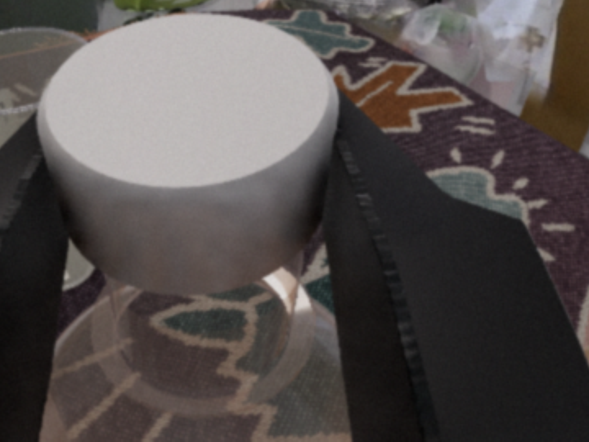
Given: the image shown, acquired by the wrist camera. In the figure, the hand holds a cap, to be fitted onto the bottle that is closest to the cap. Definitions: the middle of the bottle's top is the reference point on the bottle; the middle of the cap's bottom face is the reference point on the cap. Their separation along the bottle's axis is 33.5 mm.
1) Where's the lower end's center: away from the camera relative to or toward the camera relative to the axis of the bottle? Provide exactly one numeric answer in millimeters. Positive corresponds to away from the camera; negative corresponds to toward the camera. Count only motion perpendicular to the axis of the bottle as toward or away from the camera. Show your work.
Lower end at (192, 184), bottle at (204, 314)
Gap along the axis ≈ 33.5 mm
Pushed straight on, it lands at (195, 334)
Its miss has a component of 19.1 px toward the camera
Scale that way ≈ 4.88 px/mm
Offset = 19.1 / 4.88 = 3.9 mm
Final answer: -3.9
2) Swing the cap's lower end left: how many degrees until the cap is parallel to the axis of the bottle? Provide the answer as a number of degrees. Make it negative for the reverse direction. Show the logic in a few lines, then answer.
Lower end at (192, 184)
10 mm back along its center line: (188, 123)
If it were straight, that would be at (190, 119)
The difference has a component of 2.3 px left
At about 8.98 px/mm, that's 2.3 / 8.98 = 0.3 mm
Its upper end leans asin(0.3 / 10) = 2° that way, so its lower end points right
Final answer: 2
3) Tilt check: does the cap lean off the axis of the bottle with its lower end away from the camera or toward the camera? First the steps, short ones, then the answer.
If it were straight, the cap would be seen about 48° from end-on
It's seen about 44° from end-on
Its upper end leans 48 - 44 = 4° toward the camera, so its lower end points away from the camera
Final answer: Away
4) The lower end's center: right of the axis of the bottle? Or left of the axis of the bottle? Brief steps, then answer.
Lower end at (192, 184), bottle at (204, 314)
Gap along the axis ≈ 33.5 mm
Pushed straight on, it lands at (195, 334)
Its miss has a component of 8.8 px left
Scale that way ≈ 6.25 px/mm
Offset = 8.8 / 6.25 = 1.4 mm
Final answer: Left
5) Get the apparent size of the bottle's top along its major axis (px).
226 px
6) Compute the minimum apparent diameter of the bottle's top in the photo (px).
176 px
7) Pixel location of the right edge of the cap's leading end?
(324, 174)
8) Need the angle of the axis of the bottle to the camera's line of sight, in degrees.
35°
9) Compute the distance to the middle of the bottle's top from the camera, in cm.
10.0 cm
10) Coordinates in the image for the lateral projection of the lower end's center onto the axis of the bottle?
(203, 164)
